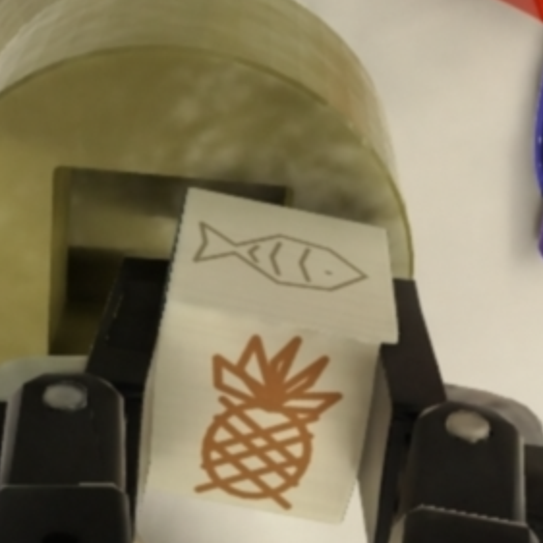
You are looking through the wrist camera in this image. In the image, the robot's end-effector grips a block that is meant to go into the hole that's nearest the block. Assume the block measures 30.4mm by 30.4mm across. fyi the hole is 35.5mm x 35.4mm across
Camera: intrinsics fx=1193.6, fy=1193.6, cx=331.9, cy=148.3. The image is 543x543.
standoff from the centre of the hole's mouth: 0.31 cm

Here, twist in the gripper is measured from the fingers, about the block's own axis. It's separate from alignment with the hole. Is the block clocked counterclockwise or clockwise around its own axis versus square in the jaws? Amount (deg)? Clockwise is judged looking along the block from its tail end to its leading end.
clockwise, 7°
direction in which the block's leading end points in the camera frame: [-0.02, -0.43, 0.90]
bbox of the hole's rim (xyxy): [47, 165, 294, 381]

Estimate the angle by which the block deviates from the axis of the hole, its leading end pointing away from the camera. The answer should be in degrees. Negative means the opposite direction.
0

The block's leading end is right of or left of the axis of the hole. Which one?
right
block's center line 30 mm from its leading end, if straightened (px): [262, 416]

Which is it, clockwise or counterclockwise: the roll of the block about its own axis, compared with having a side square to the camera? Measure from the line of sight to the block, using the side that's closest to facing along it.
clockwise
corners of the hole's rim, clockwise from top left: [52, 165], [294, 187], [270, 381], [47, 364]

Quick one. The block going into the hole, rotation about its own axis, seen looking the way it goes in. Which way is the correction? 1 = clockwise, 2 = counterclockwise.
2

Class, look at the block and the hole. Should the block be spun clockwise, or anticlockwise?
anticlockwise
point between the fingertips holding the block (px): [264, 326]
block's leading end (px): [265, 291]
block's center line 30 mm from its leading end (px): [258, 415]
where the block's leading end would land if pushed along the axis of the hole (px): [265, 280]
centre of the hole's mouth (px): [166, 278]
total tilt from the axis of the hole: 1°
